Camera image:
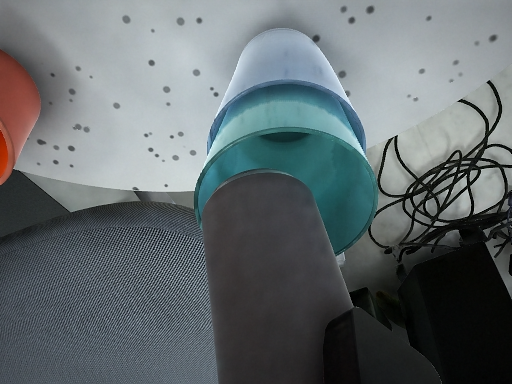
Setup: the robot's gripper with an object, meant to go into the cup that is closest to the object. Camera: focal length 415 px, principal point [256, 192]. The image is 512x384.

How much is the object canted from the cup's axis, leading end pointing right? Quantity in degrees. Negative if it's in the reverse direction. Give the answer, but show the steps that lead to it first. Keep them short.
Leading end at [256, 202]
30 mm back along its center line: [281, 313]
If it were straight, that would be at [251, 302]
The difference has a component of 29.5 px right
At about 5.11 px/mm, that's 29.5 / 5.11 = 5.8 mm
Its back end leans asin(5.8 / 30) = 11° that way, so its leading end points left
So: -11
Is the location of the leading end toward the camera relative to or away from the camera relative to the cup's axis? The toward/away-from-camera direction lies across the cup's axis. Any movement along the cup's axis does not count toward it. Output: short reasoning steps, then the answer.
Leading end at [256, 202], cup at [285, 208]
Gap along the axis ≈ 3.2 mm
Pushed straight in, it lands at [256, 195]
Its miss has a component of 13.1 px toward the camera
Scale that way ≈ 3.01 px/mm
Offset = 13.1 / 3.01 = 4.4 mm
So: Toward
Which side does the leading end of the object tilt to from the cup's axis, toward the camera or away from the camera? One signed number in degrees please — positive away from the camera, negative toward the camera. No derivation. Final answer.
-10
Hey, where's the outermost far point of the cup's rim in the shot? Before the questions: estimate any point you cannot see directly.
[283, 267]
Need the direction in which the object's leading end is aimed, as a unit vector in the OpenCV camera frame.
[-0.17, -0.72, 0.67]
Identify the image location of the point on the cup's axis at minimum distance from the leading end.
[285, 216]
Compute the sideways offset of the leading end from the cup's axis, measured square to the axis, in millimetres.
8.6 mm
